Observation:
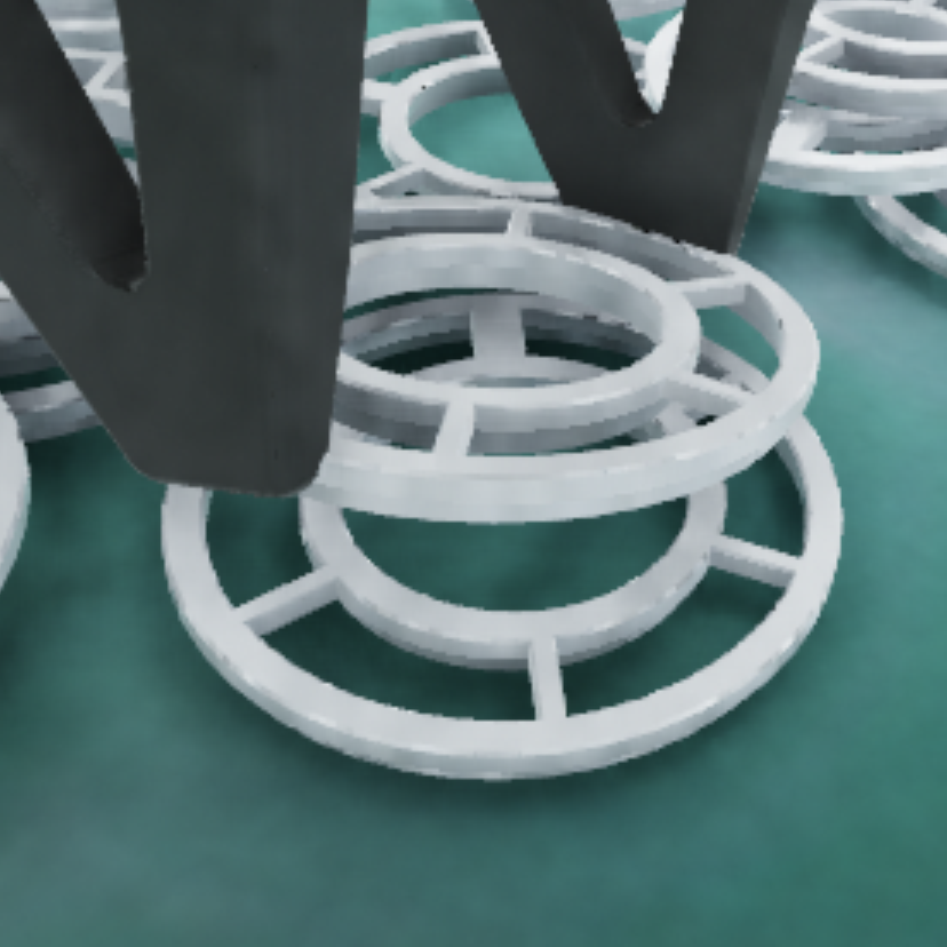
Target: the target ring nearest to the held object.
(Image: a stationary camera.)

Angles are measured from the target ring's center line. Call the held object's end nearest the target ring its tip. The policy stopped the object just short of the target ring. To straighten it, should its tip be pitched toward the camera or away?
Its tip should be pitched away from the camera.

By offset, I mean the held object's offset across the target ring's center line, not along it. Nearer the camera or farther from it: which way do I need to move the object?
Nearer the camera.

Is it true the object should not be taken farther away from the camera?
Yes

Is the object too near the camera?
No

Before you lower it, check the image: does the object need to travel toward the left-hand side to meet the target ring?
No

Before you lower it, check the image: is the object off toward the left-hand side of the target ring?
Yes

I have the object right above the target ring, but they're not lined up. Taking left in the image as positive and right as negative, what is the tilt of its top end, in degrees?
-2°

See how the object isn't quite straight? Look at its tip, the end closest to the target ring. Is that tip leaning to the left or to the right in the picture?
Left

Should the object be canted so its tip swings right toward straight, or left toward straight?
Right
